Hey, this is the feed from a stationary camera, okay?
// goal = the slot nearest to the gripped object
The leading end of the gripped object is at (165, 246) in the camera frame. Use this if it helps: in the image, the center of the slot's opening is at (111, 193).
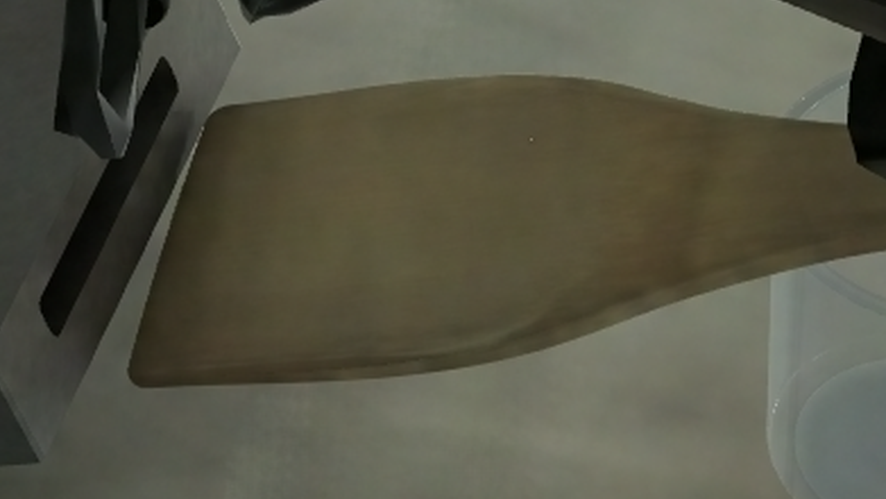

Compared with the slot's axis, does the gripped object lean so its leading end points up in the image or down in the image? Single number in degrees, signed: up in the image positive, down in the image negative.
+1
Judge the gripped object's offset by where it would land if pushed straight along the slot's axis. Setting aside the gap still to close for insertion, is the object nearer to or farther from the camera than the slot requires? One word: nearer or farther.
farther
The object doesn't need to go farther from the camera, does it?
No, it doesn't.
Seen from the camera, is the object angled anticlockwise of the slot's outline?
Yes
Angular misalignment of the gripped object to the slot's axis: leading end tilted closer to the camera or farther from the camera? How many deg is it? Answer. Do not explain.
0°
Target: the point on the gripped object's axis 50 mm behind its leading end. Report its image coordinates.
(431, 225)
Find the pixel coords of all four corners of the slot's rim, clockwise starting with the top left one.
(163, 51), (180, 87), (56, 342), (36, 305)
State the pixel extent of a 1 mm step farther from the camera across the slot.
2.9
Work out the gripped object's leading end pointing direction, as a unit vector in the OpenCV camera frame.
[-0.90, 0.07, 0.43]
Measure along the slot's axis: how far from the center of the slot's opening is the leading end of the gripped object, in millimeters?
2 mm
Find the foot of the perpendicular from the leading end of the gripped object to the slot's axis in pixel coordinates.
(123, 191)
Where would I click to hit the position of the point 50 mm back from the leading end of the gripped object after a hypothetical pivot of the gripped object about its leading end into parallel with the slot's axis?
(430, 219)
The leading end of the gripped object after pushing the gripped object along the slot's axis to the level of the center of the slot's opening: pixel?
(152, 247)
